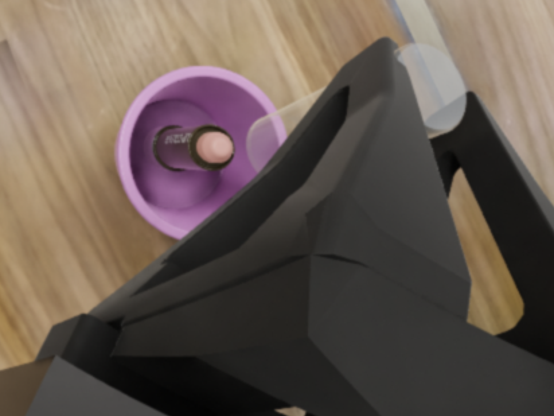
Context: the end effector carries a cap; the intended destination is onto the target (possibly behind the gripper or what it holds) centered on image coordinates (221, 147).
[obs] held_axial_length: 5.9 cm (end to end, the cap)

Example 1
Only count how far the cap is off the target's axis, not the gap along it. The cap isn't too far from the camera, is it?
Yes, it is.
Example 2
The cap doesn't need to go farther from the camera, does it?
No, it doesn't.
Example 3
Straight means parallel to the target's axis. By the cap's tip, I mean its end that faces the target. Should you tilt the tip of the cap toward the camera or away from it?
away
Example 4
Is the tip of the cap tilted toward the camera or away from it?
toward
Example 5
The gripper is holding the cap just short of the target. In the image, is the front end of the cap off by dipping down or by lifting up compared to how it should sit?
down
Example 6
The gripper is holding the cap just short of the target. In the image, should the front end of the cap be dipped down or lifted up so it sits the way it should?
up
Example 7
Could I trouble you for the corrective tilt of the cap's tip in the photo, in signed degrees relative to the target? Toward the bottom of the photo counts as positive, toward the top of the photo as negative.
-10.4°
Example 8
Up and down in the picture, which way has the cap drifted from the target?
Down
